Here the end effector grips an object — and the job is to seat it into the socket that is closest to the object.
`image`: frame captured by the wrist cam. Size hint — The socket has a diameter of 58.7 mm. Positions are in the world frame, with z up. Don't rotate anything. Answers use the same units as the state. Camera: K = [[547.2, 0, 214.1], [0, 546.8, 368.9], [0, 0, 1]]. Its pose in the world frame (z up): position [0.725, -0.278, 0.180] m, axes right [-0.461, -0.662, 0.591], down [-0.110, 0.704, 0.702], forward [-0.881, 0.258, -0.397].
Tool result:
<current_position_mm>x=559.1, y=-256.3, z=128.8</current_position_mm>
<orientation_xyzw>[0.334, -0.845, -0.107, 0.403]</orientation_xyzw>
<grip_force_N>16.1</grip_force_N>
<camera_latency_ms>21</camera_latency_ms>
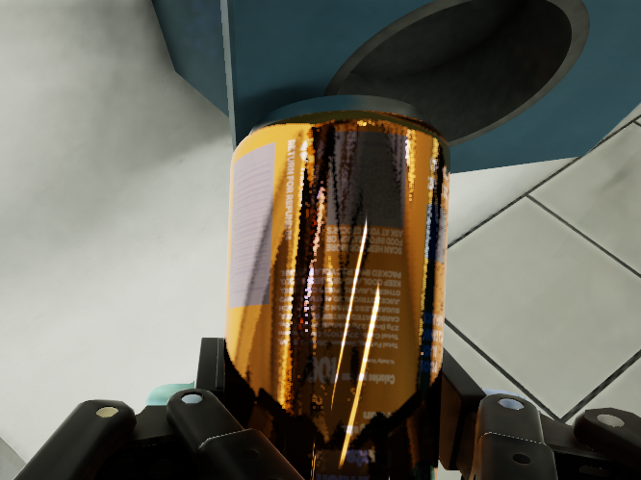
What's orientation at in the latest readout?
[0.334, -0.845, -0.107, 0.403]

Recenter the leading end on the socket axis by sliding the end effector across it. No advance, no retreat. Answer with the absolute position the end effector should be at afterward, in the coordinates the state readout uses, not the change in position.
x=550.4, y=-279.2, z=144.8

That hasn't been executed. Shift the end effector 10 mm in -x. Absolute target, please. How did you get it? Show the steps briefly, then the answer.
Now at x=559.1, y=-256.3, z=128.8
Move by x=-10.0, y=0.0, z=0.0
x: 559.1 - 10.0 = 549.1
y: -256.3 + 0.0 = -256.3
z: 128.8 + 0.0 = 128.8
Answer: x=549.1, y=-256.3, z=128.8
